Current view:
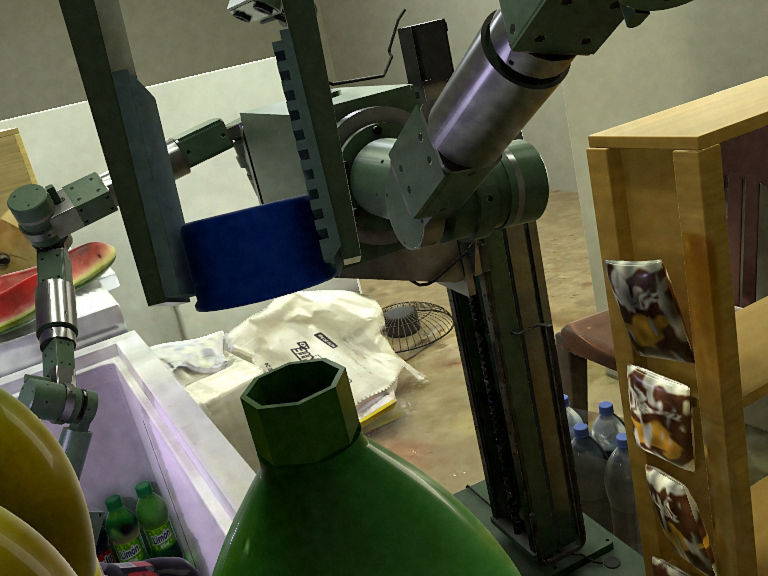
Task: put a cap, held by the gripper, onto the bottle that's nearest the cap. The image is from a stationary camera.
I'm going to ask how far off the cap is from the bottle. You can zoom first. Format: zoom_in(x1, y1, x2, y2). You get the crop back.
zoom_in(110, 180, 460, 530)
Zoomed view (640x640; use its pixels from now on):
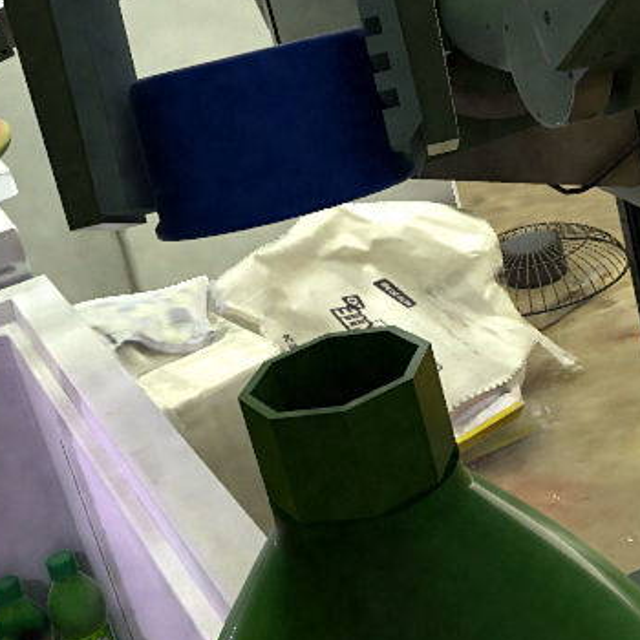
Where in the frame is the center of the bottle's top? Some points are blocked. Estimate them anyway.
(334,369)
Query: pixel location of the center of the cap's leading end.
(288,203)
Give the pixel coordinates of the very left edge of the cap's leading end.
(157,237)
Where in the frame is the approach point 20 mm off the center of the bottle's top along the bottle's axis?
(294,225)
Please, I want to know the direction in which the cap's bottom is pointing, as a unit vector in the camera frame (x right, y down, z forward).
[0.23, 0.96, 0.14]
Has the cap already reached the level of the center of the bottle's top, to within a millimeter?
no
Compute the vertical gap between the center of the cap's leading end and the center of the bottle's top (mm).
24.3 mm
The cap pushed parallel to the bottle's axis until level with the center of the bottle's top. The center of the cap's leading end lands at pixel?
(338,382)
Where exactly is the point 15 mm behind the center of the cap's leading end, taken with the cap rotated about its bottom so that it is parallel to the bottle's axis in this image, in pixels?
(255,84)
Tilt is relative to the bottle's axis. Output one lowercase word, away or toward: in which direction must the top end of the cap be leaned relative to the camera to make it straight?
toward
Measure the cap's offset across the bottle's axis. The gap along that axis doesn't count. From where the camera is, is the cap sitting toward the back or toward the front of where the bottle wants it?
front
